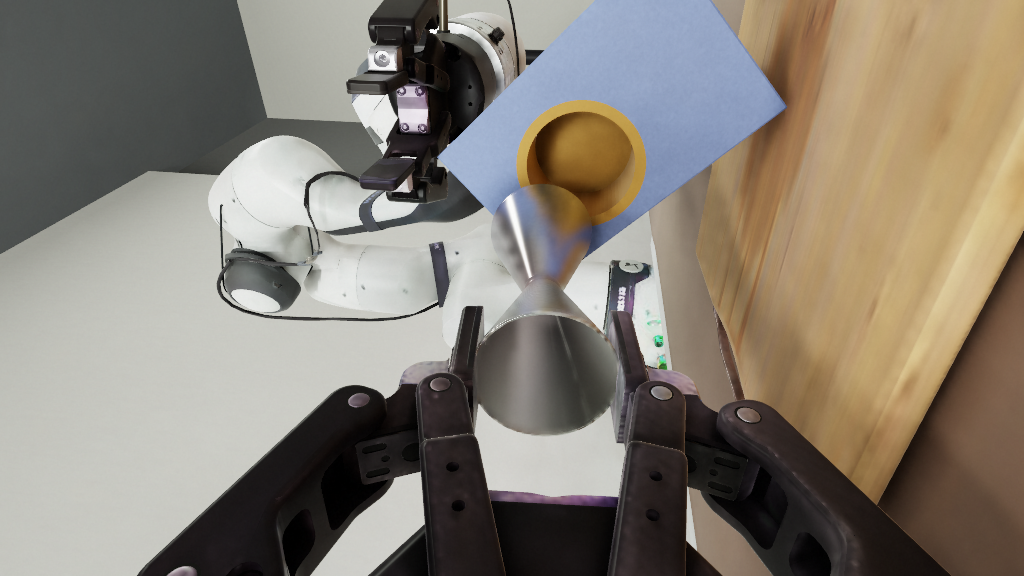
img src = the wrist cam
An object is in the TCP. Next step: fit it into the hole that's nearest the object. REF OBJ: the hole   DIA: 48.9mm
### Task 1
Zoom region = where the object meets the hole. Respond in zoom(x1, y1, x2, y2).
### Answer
zoom(330, 0, 810, 480)
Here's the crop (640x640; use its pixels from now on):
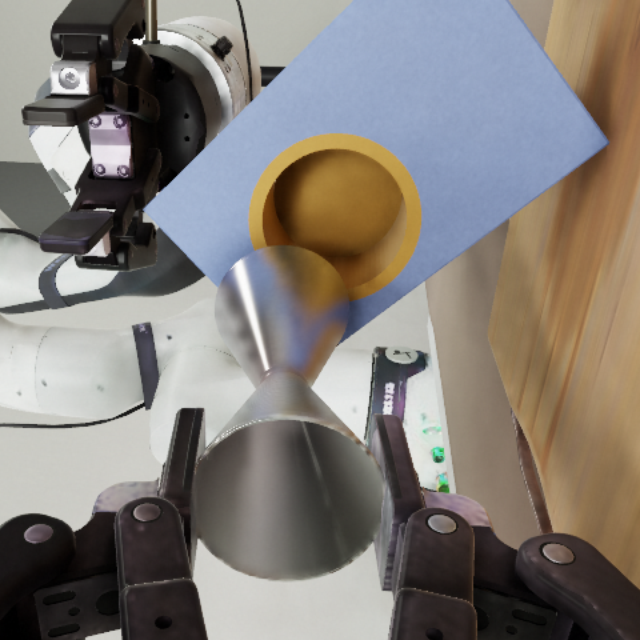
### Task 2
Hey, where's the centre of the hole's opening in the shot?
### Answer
[333, 222]
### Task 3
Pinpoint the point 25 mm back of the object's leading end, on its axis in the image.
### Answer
[282, 337]
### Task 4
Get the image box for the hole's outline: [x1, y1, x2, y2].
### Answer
[262, 149, 406, 289]
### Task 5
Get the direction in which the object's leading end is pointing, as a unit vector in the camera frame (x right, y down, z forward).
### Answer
[0.04, -0.44, 0.90]
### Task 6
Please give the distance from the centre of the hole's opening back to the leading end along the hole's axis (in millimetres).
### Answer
7.5
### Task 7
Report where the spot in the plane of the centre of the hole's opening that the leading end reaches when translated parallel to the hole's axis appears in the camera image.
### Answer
[283, 302]
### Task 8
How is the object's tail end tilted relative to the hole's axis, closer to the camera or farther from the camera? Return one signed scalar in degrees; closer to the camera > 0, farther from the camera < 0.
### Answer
3
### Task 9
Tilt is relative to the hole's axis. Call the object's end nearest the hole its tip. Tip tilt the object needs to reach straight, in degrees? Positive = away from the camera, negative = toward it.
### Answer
-3°
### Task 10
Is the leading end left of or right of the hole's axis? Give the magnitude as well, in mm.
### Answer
11.5 mm left
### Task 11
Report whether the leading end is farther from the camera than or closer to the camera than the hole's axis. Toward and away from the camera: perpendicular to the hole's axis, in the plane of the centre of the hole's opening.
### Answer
Farther
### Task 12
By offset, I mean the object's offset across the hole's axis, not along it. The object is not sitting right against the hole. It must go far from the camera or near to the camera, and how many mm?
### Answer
Near to the camera, by 32.3 mm.
